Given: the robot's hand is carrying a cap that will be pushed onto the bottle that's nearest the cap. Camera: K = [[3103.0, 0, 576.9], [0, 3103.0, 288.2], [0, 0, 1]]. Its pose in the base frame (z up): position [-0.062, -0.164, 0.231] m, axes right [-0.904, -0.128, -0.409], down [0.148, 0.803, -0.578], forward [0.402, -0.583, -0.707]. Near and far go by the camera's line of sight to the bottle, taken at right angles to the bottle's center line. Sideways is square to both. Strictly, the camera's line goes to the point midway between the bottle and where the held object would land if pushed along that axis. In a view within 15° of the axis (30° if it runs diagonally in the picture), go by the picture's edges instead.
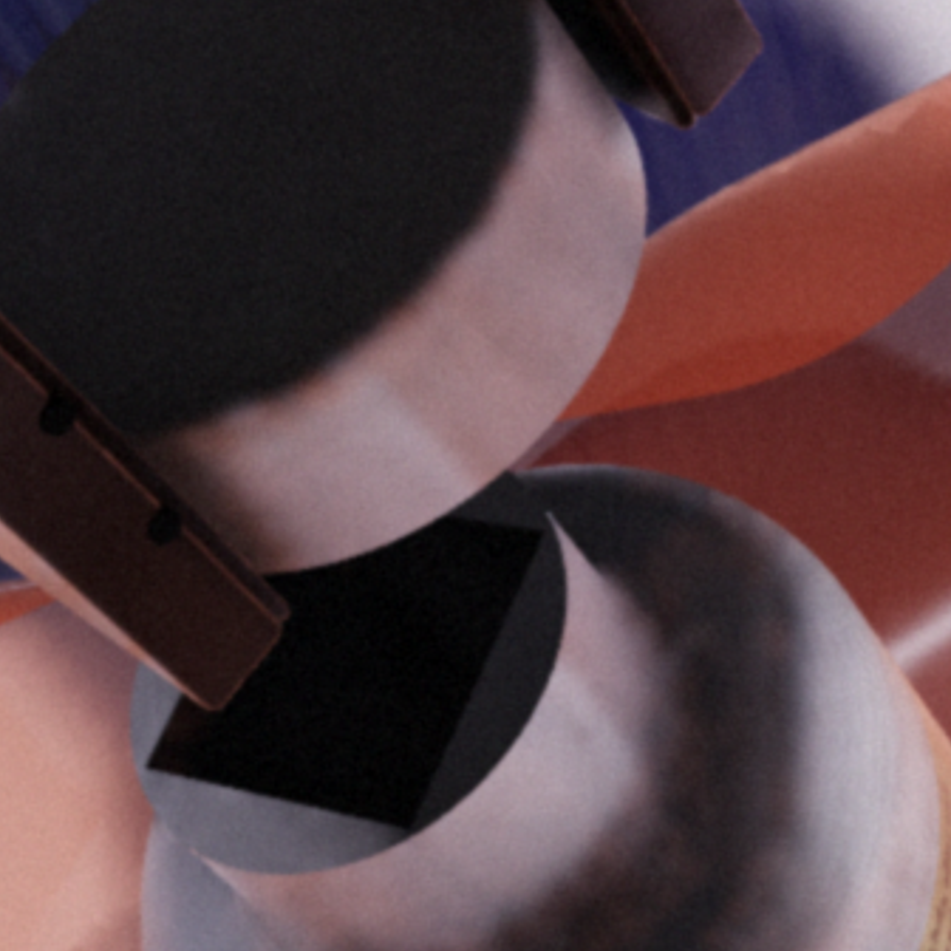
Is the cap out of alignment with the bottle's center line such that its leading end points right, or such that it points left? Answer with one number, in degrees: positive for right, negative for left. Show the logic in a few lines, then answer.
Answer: Leading end at [349, 291]
10 mm back along its center line: [267, 193]
If it were straight, that would be at [269, 191]
The difference has a component of 2.7 px left
At about 17.28 px/mm, that's 2.7 / 17.28 = 0.2 mm
Its top leans asin(0.2 / 10) = 1° that way, so its leading end points right
Answer: 1
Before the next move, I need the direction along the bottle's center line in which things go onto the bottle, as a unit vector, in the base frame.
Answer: [0.00, 0.00, -1.00]
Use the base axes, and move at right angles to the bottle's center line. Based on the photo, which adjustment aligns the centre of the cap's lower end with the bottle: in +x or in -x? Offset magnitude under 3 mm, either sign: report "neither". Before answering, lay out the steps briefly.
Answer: Move right ≈ -14.5 mm, along [-0.74, -0.67, 0.00]
Move away from the camera ≈ -5.2 mm, along [0.67, -0.74, 0.00]
x: -14.5 × -0.74 + -5.2 × 0.67 = 7.2 mm
Answer: +x
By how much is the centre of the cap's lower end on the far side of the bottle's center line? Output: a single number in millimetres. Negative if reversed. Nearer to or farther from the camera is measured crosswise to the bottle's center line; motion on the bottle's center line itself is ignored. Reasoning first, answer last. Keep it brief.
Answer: Leading end at [349, 291], bottle at [343, 648]
Gap along the axis ≈ 18.0 mm
Pushed straight on, it lands at [478, 452]
Its miss has a component of 60.0 px away from the camera
Scale that way ≈ 11.5 px/mm
Offset = 60.0 / 11.5 = 5.2 mm
Answer: 5.2
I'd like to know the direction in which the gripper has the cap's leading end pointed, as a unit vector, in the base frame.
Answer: [-0.01, -0.01, -1.00]
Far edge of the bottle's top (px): [235, 513]
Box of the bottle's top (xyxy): [130, 443, 566, 870]
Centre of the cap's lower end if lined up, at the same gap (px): [201, 496]
